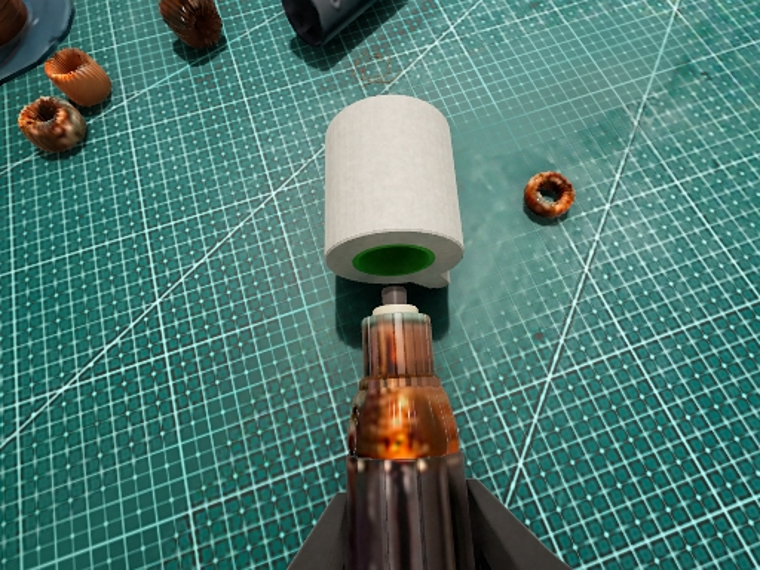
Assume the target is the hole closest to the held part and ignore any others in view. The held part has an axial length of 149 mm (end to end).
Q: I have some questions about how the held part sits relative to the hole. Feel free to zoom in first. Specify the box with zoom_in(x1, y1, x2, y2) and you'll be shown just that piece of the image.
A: zoom_in(160, 130, 600, 570)
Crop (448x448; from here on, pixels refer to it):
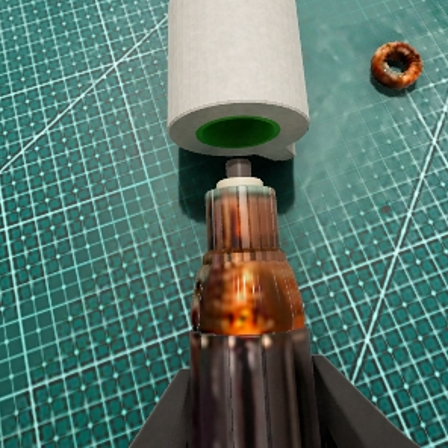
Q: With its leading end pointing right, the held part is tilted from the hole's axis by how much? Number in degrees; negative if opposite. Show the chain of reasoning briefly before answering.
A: Leading end at [238, 161]
50 mm back along its center line: [249, 357]
If it were straight, that would be at [248, 358]
The difference has a component of 0.9 px right
At about 4.12 px/mm, that's 0.9 / 4.12 = 0.2 mm
Its tail end leans asin(0.2 / 50) = 0° that way
So: 0
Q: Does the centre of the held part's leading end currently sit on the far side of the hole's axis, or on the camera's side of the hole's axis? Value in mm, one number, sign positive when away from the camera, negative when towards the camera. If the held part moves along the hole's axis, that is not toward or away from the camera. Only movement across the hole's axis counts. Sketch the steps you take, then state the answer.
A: Leading end at [238, 161], hole at [238, 133]
Gap along the axis ≈ 7.2 mm
Pushed straight in, it lands at [236, 137]
Its miss has a component of 4.0 px away from the camera
Scale that way ≈ 1.3 px/mm
Offset = 4.0 / 1.3 = 3.1 mm
So: 3.1
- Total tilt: 2°
